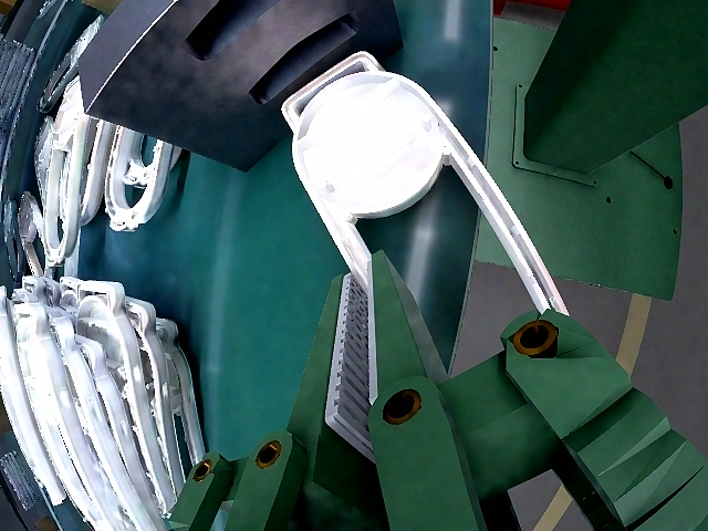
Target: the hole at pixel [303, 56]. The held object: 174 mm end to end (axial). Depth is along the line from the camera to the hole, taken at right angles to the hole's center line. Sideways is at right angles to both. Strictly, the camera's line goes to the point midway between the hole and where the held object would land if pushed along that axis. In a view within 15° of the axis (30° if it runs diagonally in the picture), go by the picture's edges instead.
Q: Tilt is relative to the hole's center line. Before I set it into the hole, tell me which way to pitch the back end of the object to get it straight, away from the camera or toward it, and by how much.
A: Away from the camera by 4°
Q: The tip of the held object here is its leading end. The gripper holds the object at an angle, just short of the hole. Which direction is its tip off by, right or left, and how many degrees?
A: Right, 5 degrees
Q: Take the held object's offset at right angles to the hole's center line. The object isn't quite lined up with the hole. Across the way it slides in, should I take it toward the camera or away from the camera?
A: toward
